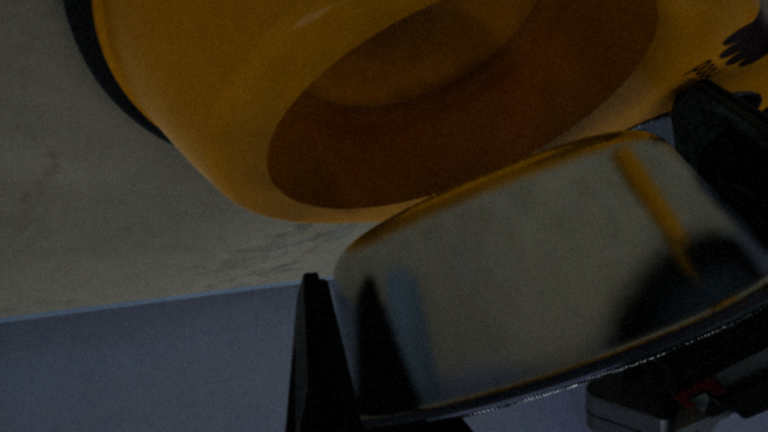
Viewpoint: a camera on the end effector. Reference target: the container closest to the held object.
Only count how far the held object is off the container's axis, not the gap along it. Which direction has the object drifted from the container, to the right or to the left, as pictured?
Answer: It has drifted to the left.
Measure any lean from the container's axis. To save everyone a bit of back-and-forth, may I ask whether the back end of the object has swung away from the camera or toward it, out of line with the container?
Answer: Away
